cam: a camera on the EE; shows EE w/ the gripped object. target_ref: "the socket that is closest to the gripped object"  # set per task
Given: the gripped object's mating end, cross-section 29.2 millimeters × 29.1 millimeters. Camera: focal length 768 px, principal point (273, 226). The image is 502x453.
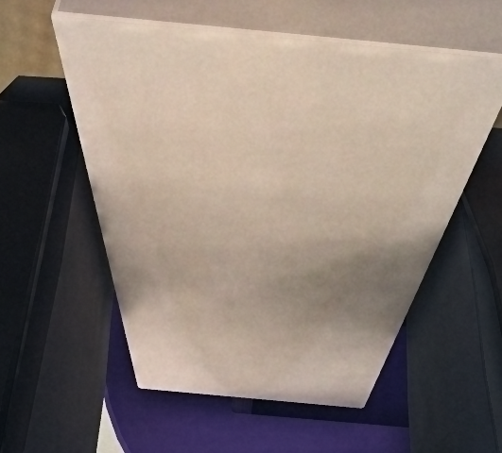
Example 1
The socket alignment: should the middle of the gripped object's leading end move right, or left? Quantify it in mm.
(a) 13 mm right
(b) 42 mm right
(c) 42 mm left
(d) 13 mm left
a

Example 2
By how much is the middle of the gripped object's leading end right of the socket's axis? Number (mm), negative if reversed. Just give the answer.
-13
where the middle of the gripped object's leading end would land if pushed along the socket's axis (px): (261, 313)

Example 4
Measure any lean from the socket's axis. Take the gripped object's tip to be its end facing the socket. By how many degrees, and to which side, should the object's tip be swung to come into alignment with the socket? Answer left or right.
4.7 degrees, right

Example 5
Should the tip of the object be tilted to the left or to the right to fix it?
The tip should be tilted to the right.
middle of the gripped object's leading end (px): (260, 299)

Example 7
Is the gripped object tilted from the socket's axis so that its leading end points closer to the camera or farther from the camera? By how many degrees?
0.0 degrees

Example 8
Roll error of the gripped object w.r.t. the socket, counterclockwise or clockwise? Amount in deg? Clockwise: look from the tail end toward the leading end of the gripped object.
1.3 degrees counterclockwise

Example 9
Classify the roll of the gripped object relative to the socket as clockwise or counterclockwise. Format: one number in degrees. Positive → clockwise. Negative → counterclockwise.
-1.3
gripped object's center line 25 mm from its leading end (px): (270, 194)
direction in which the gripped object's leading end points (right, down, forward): [-0.06, 0.54, 0.84]

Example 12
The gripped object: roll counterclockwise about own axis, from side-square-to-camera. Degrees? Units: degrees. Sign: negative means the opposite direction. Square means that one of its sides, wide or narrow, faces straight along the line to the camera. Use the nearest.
0.4

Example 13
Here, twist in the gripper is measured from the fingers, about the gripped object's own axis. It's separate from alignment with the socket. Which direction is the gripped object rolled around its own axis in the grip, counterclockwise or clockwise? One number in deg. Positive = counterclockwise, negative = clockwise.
-3.1
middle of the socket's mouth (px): (351, 317)
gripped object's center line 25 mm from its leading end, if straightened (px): (251, 193)
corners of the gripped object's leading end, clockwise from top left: (169, 203), (365, 221), (364, 410), (136, 389)
